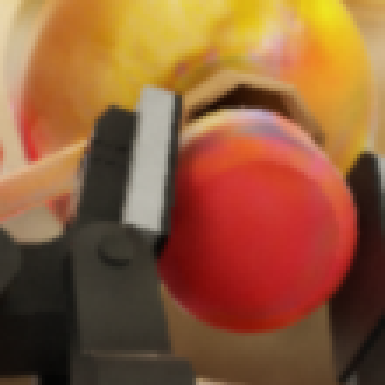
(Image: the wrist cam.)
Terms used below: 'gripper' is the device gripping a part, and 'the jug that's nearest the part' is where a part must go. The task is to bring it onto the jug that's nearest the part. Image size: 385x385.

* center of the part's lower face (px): [238, 198]
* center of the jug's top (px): [252, 152]
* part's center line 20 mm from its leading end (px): [256, 237]
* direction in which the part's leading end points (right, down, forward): [-0.13, -0.20, 0.97]
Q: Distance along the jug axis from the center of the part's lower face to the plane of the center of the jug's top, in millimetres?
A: Hard to tell from nearly end-on: roughly 2 to 21 mm. A look from the side would help.
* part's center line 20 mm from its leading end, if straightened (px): [261, 223]
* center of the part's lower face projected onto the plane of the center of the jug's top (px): [234, 193]
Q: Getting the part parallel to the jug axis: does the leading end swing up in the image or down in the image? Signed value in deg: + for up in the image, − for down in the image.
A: -7
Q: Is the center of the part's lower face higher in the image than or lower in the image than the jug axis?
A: lower
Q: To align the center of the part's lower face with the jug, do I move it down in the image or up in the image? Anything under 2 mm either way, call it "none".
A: up
